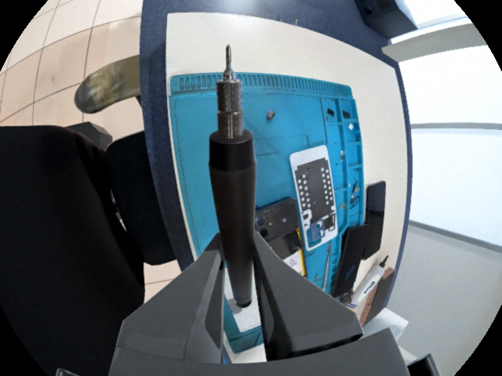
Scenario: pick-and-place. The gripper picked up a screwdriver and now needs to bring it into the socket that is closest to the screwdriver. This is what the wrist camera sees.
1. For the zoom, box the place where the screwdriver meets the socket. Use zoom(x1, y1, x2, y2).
zoom(180, 240, 280, 340)
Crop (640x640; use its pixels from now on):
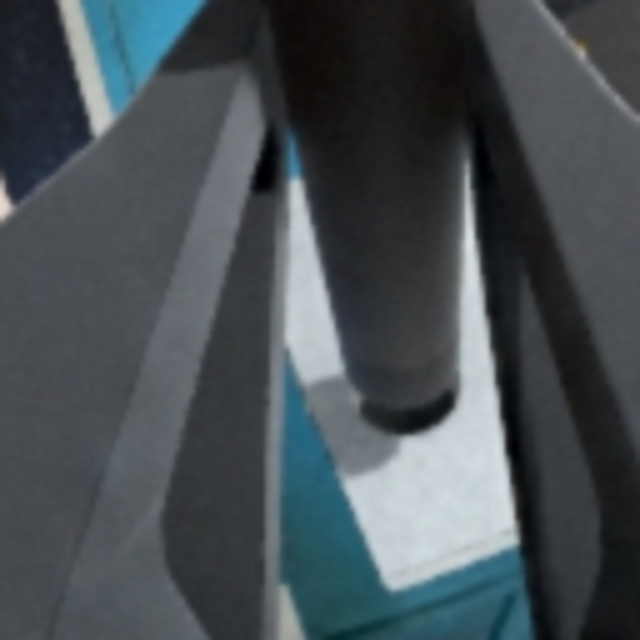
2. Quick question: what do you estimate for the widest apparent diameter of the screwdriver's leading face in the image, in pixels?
117
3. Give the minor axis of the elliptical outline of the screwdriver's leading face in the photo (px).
104
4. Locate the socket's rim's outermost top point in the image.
(405, 331)
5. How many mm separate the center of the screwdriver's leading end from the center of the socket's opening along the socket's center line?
Can't tell exactly from nearly end-on: probably 13 to 34 mm. A look from the side would settle it.
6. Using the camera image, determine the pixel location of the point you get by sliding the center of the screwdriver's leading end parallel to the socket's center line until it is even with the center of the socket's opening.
(404, 385)
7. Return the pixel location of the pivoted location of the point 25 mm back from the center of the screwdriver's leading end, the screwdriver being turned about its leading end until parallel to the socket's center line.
(395, 315)
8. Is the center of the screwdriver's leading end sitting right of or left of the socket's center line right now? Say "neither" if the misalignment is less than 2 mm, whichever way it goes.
neither
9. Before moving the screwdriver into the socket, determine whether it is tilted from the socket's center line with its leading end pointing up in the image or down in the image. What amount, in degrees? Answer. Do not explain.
7° down
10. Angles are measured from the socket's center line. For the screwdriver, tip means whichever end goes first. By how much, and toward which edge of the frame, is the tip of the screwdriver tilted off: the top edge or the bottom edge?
7° toward the bottom edge
